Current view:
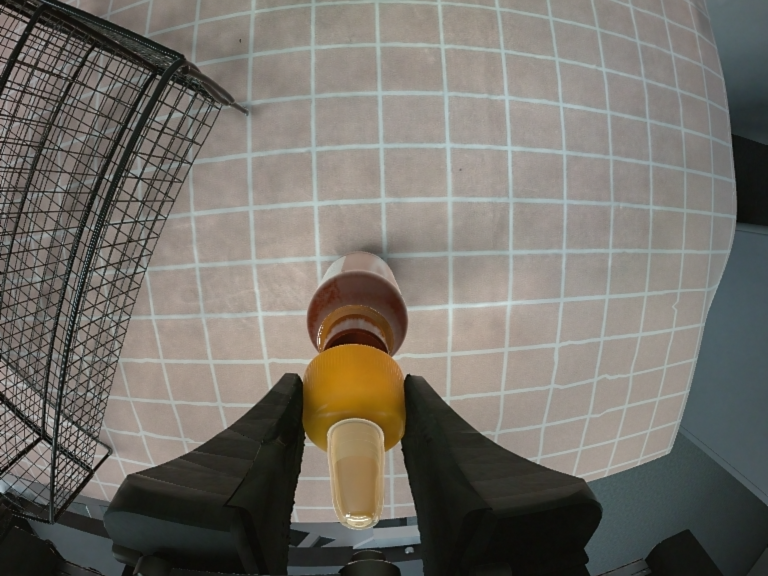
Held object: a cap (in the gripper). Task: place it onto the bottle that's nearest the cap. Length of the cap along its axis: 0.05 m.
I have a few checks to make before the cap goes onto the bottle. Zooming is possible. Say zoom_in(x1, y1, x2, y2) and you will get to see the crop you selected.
zoom_in(150, 270, 440, 560)
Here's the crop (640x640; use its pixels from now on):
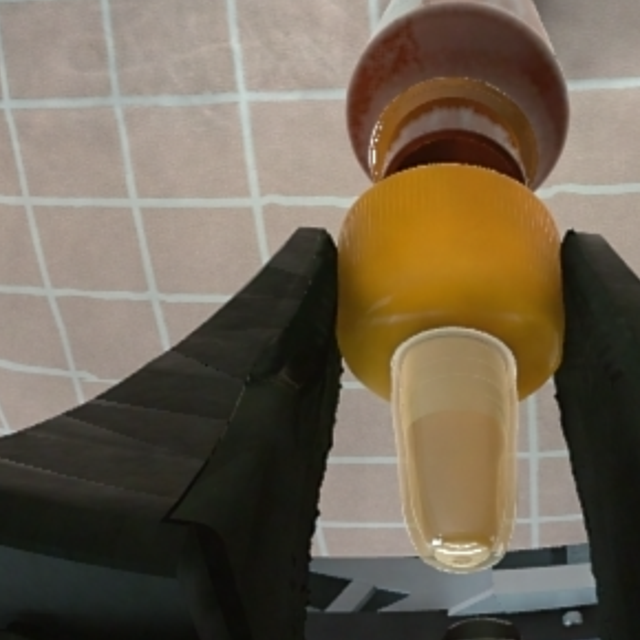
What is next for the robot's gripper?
Tilt the cap's tail end 16° closer to the camera, pivoting on its leading end. Then guide it straight on.
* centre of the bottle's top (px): (453, 199)
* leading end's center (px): (449, 250)
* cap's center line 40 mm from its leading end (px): (451, 488)
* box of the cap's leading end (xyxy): [338, 161, 559, 324]
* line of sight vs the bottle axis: 23°
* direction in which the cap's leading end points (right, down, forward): [-0.06, -0.47, 0.88]
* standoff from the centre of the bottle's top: 18.6 mm
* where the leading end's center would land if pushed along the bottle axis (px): (451, 199)
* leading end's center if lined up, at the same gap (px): (451, 249)
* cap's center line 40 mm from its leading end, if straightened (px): (442, 422)
